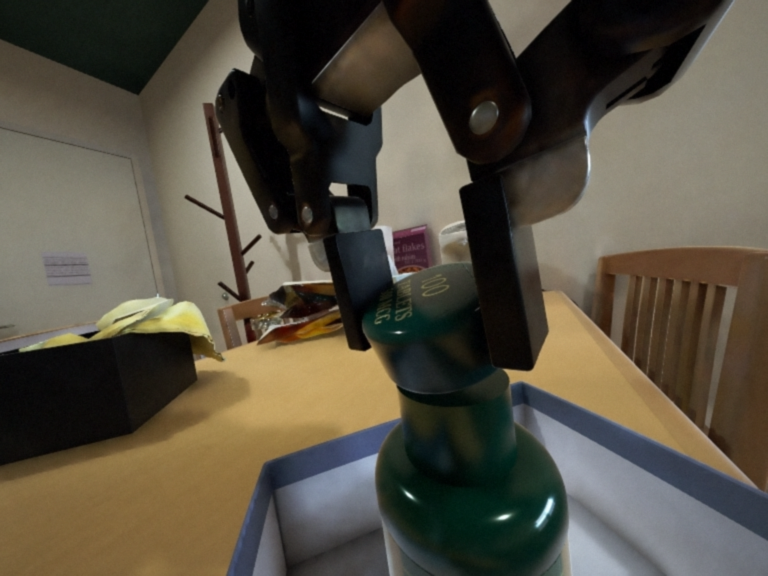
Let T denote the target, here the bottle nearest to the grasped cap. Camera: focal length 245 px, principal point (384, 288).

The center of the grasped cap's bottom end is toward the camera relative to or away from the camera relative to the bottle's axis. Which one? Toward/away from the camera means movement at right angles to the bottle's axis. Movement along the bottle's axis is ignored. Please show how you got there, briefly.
Leading end at (444, 341), bottle at (449, 376)
Gap along the axis ≈ 8.8 mm
Pushed straight on, it lands at (447, 369)
Its miss has a component of 6.7 px away from the camera
Scale that way ≈ 1.46 px/mm
Offset = 6.7 / 1.46 = 4.6 mm
Answer: Away
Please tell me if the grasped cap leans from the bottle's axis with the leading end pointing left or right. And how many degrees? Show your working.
Leading end at (444, 341)
10 mm back along its center line: (433, 314)
If it were straight, that would be at (440, 309)
The difference has a component of 7.3 px left
At about 3.46 px/mm, that's 7.3 / 3.46 = 2.1 mm
Its top leans asin(2.1 / 10) = 12° that way, so its leading end points right
Answer: Right, 12°
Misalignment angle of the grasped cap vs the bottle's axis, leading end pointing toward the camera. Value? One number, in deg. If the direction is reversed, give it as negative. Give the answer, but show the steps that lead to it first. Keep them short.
If it were straight, the grasped cap would be seen about 73° from end-on
It's seen about 54° from end-on
Its top leans 73 - 54 = 19° toward the camera, so its leading end points away from the camera
Answer: -19
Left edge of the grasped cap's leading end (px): (385, 356)
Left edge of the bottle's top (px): (396, 378)
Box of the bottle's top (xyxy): [396, 356, 510, 407]
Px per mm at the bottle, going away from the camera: 1.6
